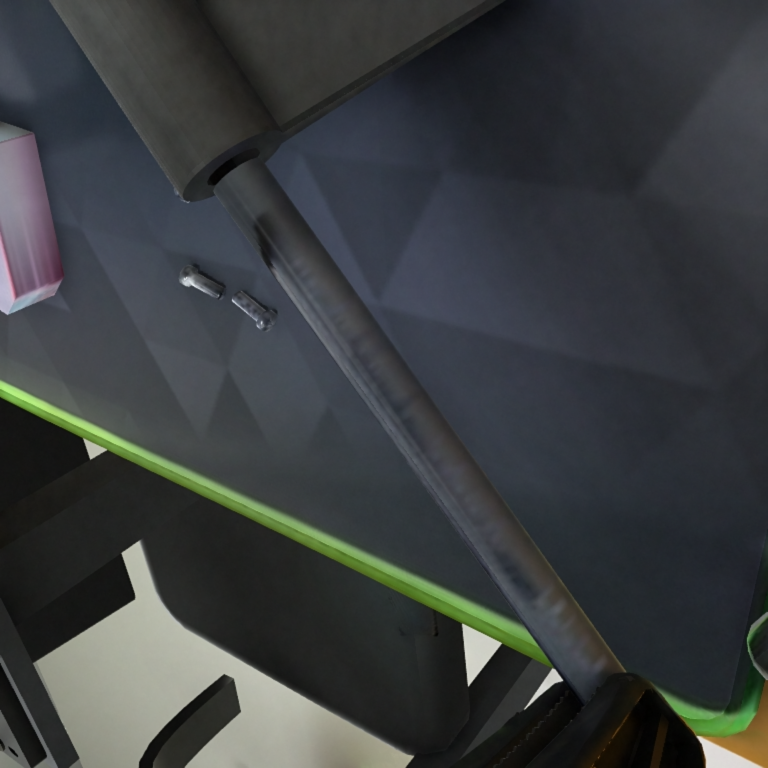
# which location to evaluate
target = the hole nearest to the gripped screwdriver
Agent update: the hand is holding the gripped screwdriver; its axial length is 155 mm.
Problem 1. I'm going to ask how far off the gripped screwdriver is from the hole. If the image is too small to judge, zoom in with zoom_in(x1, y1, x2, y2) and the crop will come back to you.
zoom_in(50, 20, 380, 350)
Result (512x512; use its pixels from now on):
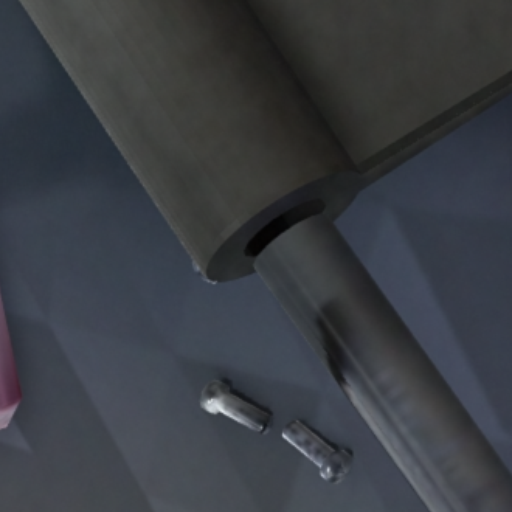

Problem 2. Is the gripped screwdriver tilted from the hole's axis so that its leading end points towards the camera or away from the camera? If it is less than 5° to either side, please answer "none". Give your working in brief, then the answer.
If it were straight, the gripped screwdriver would be seen about 75° from end-on
It's seen about 75° from end-on
Its back end leans 75 - 75 = 0°
=> none

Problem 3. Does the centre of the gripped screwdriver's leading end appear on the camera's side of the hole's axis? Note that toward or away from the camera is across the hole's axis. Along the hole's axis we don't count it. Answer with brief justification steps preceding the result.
Leading end at (290, 241), hole at (285, 228)
Gap along the axis ≈ 2.4 mm
Pushed straight in, it lands at (273, 215)
Its miss has a component of 16.7 px towards the camera
Scale that way ≈ 3.59 px/mm
Offset = 16.7 / 3.59 = 4.7 mm
=> yes

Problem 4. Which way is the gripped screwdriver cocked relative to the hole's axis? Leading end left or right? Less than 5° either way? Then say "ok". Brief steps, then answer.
Leading end at (290, 241)
20 mm back along its center line: (439, 448)
If it were straight, that would be at (431, 453)
The difference has a component of 9.0 px right
At about 12.56 px/mm, that's 9.0 / 12.56 = 0.7 mm
Its back end leans asin(0.7 / 20) = 2° that way, so its leading end points left
=> ok
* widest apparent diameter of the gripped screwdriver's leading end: 91 px
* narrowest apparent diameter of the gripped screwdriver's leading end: 24 px
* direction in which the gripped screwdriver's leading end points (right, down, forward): [-0.58, -0.81, -0.05]
